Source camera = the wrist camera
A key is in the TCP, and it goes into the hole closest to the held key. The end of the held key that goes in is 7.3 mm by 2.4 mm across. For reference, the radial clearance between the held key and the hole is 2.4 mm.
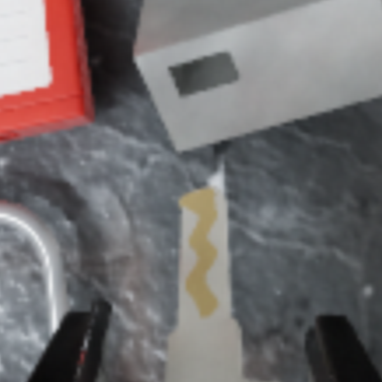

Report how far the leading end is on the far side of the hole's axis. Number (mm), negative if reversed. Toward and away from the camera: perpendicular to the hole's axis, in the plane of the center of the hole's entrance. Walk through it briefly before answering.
Leading end at (202, 193), hole at (204, 73)
Gap along the axis ≈ 20.3 mm
Pushed straight in, it lands at (205, 106)
Its miss has a component of 32.6 px away from the camera
Scale that way ≈ 4.46 px/mm
Offset = 32.6 / 4.46 = 7.3 mm
Final answer: +7.3
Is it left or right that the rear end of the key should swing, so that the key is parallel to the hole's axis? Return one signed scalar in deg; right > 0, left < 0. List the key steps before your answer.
Leading end at (202, 193)
20 mm back along its center line: (202, 311)
If it were straight, that would be at (198, 310)
The difference has a component of 4.0 px right
At about 7.36 px/mm, that's 4.0 / 7.36 = 0.5 mm
Its rear end leans asin(0.5 / 20) = 1° that way, so its leading end points left
Final answer: -1
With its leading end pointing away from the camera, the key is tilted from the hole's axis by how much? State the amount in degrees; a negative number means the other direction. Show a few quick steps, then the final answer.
Leading end at (202, 193)
20 mm back along its center line: (202, 311)
If it were straight, that would be at (198, 310)
The difference has a component of 0.6 px away from the camera
At about 5.45 px/mm, that's 0.6 / 5.45 = 0.1 mm
Its rear end leans asin(0.1 / 20) = 0° that way
Final answer: 0
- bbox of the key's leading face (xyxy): [180, 182, 225, 203]
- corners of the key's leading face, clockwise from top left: (180, 192), (221, 182), (225, 193), (184, 203)
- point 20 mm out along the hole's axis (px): (201, 154)
